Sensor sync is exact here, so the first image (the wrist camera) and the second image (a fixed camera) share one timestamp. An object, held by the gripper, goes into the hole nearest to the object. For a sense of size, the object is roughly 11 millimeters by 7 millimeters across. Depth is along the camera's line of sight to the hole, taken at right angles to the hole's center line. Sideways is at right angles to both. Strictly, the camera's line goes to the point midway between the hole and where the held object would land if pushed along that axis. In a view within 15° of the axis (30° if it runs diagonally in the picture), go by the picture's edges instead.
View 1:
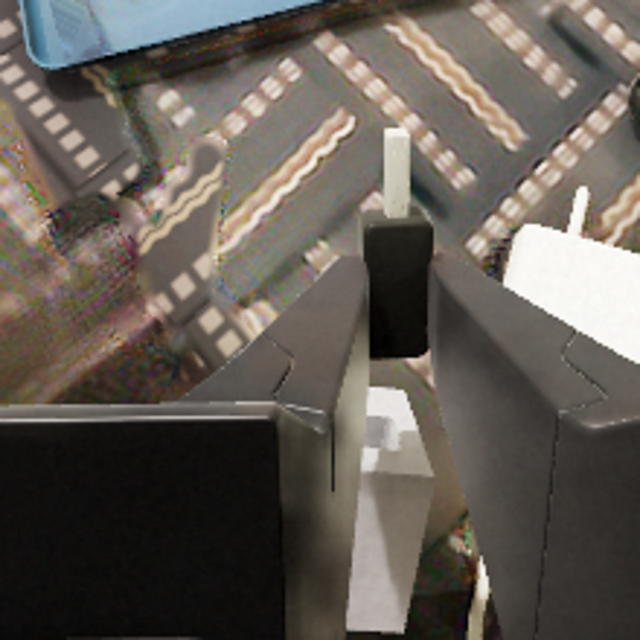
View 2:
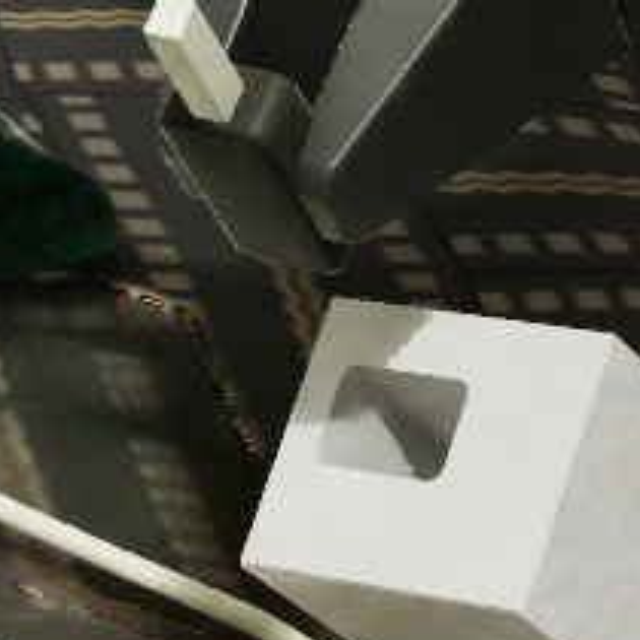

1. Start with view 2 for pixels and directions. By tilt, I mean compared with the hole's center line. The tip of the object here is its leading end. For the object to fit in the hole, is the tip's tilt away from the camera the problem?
Yes

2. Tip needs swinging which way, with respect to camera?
Toward the camera.

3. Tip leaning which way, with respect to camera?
Away from the camera.

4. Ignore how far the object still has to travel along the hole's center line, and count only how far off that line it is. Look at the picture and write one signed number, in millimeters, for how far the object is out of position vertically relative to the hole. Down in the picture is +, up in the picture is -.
-8 mm

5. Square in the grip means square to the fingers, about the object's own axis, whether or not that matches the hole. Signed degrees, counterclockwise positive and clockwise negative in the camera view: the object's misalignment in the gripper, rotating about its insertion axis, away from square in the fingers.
4.3°

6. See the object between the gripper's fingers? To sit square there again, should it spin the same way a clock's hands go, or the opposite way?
It should spin the same way as a clock's hands, by 4.3°.

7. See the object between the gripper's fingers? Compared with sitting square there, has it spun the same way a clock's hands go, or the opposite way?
It has spun the opposite way to a clock's hands, by 4.3°.

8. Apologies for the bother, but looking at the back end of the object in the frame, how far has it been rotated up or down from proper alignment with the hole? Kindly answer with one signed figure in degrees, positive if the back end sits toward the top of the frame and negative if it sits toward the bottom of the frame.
+10.3°

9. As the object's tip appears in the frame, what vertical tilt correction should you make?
Tip tilted up

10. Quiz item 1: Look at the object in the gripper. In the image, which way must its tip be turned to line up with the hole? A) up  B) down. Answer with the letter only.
A
